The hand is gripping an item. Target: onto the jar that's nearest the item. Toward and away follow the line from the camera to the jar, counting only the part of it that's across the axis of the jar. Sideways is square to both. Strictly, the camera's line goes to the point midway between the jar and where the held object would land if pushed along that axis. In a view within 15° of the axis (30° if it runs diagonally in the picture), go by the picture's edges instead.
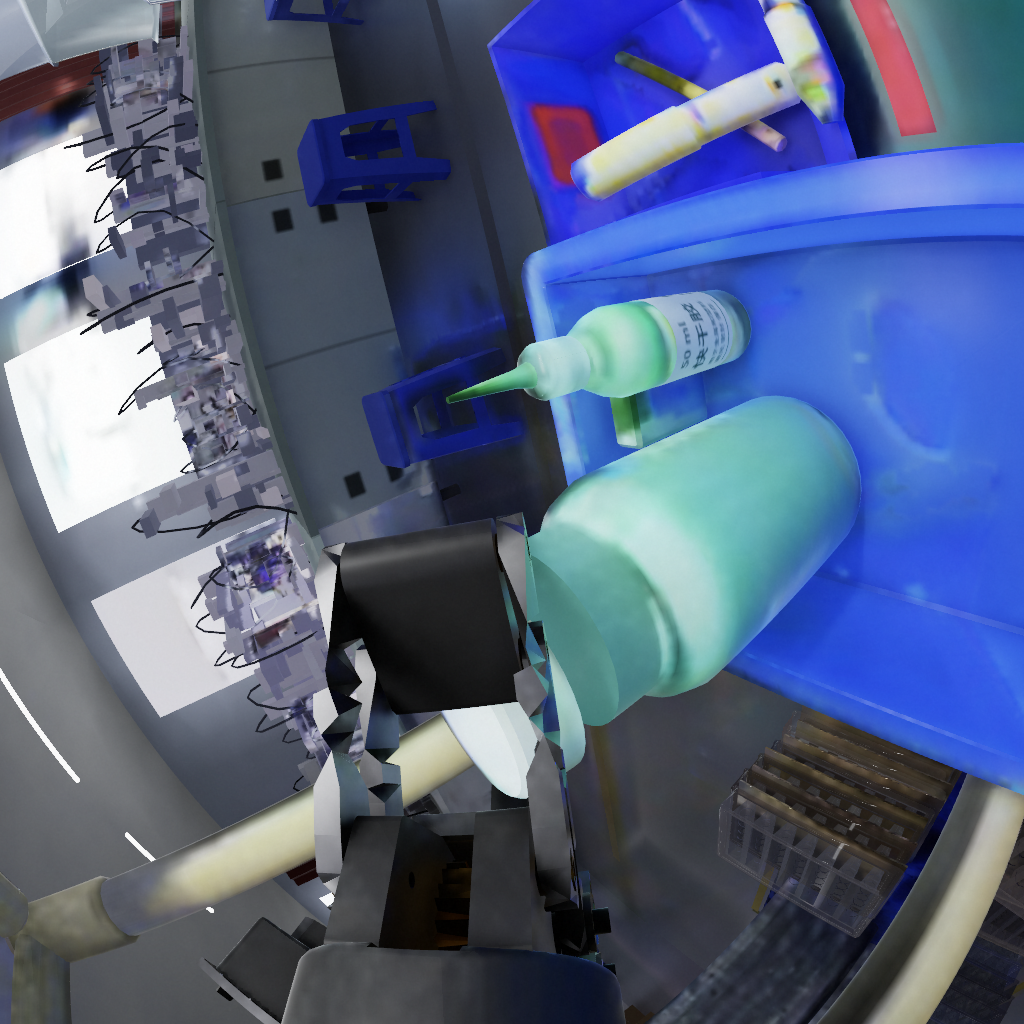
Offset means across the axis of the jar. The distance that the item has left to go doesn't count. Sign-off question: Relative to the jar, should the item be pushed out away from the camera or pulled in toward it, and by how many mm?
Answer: In toward the camera, 9.7 mm

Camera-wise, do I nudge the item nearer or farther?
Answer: nearer

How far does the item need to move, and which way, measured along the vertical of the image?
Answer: 3.7 mm toward the top

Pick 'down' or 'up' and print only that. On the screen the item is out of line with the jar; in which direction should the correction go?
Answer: up

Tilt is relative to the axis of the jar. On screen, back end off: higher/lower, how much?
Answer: Higher, 2°

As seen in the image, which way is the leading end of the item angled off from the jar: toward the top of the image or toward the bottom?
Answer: bottom

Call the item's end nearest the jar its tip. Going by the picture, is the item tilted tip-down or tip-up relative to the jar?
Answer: tip-down
